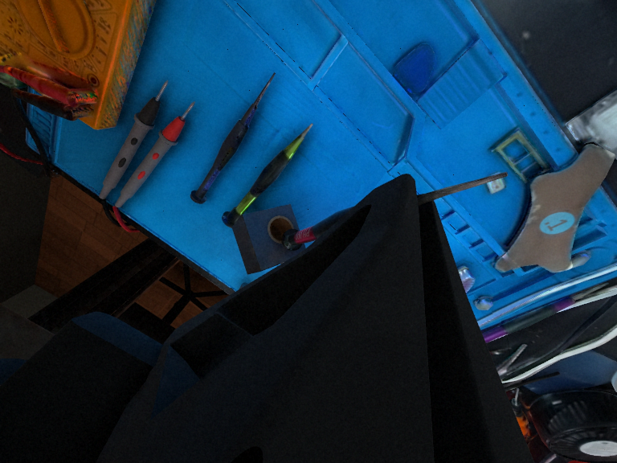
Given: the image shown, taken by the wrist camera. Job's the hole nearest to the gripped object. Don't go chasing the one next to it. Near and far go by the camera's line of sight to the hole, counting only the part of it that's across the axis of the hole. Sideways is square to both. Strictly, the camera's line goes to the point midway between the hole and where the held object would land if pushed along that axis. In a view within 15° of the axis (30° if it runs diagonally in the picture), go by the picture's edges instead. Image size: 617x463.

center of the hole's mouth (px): [281, 229]
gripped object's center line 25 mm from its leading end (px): [306, 235]
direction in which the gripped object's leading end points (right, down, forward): [-0.44, 0.15, 0.89]
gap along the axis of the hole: 3.6 mm
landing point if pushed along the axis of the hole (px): [288, 241]
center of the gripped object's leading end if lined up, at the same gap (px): [283, 228]
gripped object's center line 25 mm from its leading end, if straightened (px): [307, 232]
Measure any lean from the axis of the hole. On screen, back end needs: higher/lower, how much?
Higher, 3°
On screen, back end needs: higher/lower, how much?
Higher, 3°
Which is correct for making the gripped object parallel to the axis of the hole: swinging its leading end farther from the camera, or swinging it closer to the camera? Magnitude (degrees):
5 deg closer
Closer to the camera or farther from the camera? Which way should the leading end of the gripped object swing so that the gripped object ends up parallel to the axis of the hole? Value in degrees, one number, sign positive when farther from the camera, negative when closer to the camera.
-5
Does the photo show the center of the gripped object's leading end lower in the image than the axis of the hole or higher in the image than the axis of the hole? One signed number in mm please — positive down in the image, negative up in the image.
9.7
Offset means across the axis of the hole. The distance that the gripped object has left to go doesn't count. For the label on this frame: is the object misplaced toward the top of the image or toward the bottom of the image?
Bottom
